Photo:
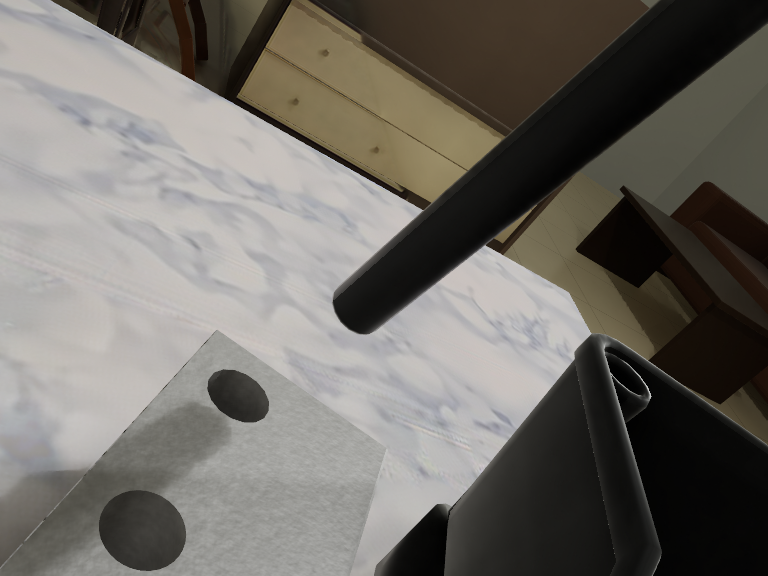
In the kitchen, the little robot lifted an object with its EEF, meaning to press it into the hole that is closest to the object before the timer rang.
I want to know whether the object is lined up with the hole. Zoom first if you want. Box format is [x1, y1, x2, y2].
[180, 120, 630, 570]
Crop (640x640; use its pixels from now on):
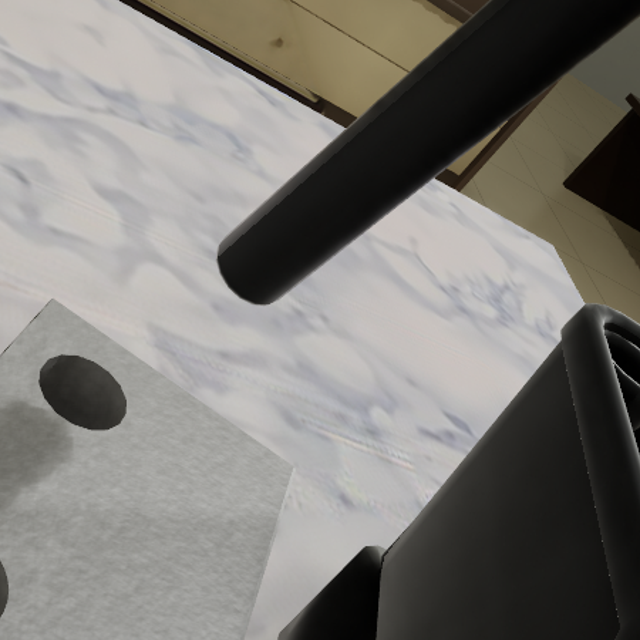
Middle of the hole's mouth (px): (83, 391)
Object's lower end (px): (247, 271)
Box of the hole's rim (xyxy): [38, 354, 126, 430]
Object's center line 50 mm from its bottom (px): (503, 57)
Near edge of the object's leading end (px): (231, 293)
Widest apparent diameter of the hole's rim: 96 px
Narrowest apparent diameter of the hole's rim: 64 px
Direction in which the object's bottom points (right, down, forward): [-0.63, 0.52, 0.58]
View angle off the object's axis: 51.4°
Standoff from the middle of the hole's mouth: 36 mm
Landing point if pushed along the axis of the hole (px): (131, 421)

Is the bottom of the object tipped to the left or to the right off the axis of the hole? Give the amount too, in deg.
Left, 9.1°

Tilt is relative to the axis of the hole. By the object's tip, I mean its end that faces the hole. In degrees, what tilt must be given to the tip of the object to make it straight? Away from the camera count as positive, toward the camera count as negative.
-10.6°
